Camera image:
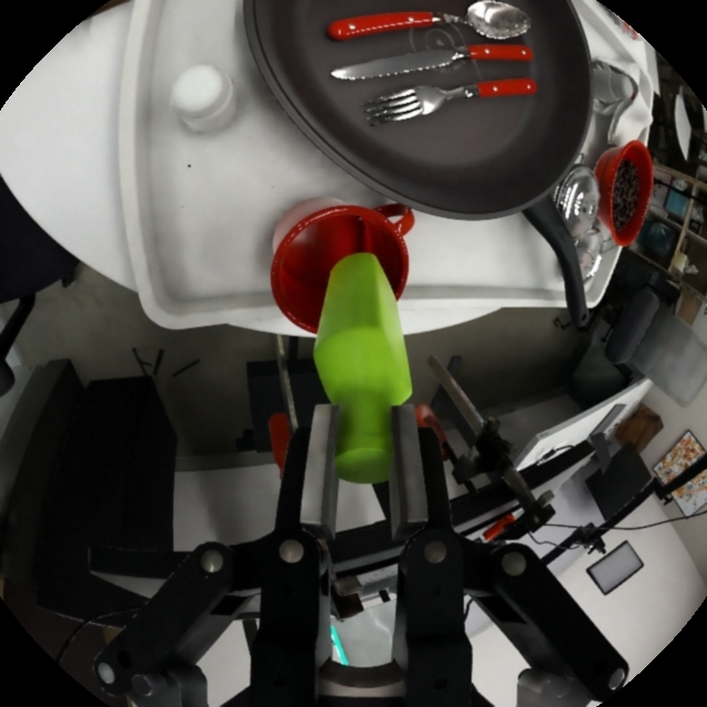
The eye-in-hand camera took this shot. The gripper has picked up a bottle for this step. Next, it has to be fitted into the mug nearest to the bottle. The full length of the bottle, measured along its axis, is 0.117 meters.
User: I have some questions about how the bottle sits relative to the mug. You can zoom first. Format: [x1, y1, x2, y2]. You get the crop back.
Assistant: [190, 130, 590, 530]
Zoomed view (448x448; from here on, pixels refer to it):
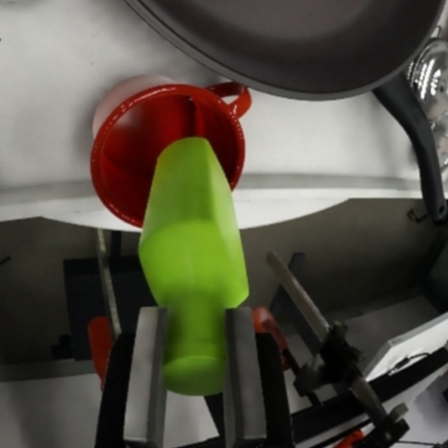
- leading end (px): (195, 175)
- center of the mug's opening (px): (172, 165)
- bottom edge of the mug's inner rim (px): (173, 225)
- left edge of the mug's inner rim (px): (99, 176)
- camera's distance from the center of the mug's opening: 18.7 cm
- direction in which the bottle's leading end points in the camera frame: [0.03, -0.62, 0.78]
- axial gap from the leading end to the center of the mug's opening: 14.9 mm
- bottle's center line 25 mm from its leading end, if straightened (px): (213, 197)
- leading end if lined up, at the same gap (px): (180, 176)
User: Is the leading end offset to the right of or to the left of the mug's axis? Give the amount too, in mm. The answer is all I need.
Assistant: right, 8.5 mm
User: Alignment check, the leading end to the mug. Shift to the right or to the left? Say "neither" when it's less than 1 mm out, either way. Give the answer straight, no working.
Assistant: left
